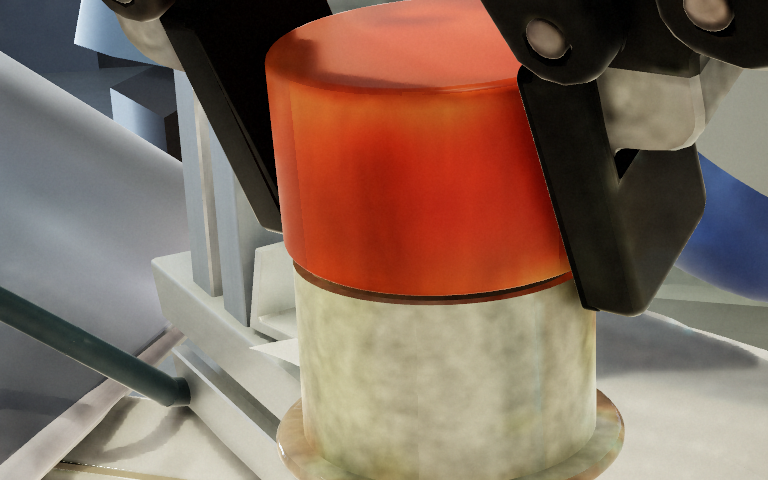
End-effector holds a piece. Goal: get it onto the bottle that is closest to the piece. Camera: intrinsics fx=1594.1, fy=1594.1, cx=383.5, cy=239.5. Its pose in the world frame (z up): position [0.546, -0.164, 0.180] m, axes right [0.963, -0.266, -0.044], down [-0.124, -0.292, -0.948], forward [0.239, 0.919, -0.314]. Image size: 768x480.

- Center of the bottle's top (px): (443, 251)
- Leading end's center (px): (452, 226)
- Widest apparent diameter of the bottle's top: 303 px
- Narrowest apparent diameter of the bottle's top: 98 px
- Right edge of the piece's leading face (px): (622, 216)
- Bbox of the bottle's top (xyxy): [293, 206, 596, 305]
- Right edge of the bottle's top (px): (596, 246)
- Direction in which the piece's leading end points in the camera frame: [0.08, 0.92, 0.38]
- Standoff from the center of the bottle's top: 0.22 cm
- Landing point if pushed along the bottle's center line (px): (452, 242)
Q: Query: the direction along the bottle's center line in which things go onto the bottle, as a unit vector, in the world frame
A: [0.00, 0.00, -1.00]
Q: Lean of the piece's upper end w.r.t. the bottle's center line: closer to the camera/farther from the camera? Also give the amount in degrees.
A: Closer, 4.1°
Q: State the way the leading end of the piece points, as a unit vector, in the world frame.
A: [0.05, 0.06, -1.00]
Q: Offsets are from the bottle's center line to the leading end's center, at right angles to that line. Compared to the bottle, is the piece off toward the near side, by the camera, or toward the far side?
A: Toward the far side, 3.3 mm.
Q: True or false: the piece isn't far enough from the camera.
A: False
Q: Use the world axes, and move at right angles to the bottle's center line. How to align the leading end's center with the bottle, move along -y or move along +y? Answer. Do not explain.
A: -y
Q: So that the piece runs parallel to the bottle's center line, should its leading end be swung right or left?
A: Left
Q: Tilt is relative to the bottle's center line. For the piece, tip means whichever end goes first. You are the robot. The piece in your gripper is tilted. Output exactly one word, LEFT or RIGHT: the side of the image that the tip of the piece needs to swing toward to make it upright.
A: LEFT
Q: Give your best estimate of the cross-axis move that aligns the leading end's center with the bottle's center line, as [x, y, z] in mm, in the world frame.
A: [-2.1, -2.8, 0.0]
